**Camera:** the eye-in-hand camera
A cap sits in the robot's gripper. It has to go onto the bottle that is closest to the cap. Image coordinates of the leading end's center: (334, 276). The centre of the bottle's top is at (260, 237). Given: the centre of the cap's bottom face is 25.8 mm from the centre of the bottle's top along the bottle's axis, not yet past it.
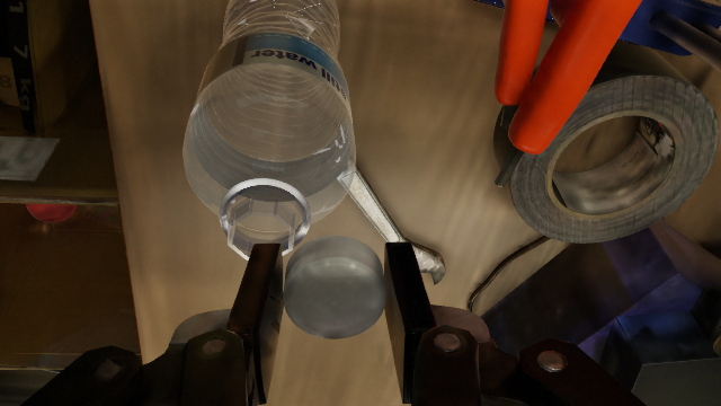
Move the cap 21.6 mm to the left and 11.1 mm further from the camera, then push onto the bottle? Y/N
No. Swing the cap's back end 7 deg further from the camera, pivoting on its leading end. Then make that move, and slide it straight on.
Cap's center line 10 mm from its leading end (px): (334, 301)
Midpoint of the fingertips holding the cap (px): (335, 270)
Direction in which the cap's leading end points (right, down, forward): [-0.04, -0.53, 0.85]
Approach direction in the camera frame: [-0.05, -0.63, 0.78]
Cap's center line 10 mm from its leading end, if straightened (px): (335, 305)
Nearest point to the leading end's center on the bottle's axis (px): (252, 301)
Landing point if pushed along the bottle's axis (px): (333, 214)
